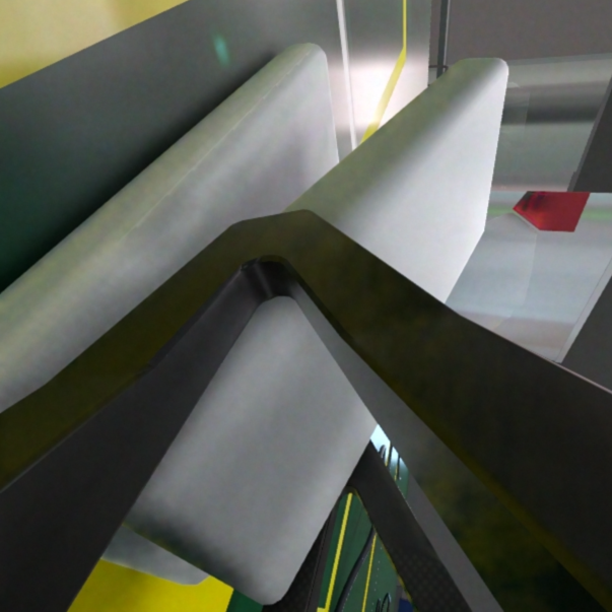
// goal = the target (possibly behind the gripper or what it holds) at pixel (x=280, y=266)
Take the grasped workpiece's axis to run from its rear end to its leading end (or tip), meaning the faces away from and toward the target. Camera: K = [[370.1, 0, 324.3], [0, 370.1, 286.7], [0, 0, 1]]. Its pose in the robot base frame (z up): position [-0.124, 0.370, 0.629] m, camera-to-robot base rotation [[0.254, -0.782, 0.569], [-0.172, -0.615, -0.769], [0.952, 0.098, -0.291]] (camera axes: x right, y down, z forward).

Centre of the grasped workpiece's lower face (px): (357, 264)
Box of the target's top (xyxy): [3, 55, 345, 575]
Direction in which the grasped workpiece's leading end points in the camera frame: [-0.83, -0.27, 0.49]
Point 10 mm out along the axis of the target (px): (311, 269)
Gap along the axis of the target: 22.8 mm
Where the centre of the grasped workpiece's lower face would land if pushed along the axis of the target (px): (285, 258)

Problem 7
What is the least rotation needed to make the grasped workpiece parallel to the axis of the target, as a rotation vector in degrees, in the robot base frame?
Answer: [4, 16, 0]

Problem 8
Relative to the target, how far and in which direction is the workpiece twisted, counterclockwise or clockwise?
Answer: It's twisted 2° clockwise.

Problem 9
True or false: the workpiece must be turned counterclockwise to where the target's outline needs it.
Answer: True

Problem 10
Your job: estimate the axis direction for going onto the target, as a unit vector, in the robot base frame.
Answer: [0.00, 0.00, -1.00]

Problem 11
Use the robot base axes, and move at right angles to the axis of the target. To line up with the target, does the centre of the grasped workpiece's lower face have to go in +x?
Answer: No

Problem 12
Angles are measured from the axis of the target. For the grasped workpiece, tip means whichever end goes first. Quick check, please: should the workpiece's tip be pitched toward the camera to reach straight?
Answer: Yes

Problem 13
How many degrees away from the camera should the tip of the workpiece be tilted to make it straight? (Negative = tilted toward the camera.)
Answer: -14°

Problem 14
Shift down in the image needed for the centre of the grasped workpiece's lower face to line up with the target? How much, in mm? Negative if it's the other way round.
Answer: +2.5

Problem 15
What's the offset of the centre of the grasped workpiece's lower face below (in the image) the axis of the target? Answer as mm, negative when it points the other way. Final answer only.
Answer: -2.5

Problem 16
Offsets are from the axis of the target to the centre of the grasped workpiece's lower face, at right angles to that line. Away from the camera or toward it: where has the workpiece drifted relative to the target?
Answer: Away from it

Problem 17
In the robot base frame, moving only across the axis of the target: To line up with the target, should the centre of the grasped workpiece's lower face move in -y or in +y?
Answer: +y

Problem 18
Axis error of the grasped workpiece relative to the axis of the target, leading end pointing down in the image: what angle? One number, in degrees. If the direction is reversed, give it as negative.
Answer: -10

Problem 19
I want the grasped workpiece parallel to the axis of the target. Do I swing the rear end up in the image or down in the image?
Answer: Up
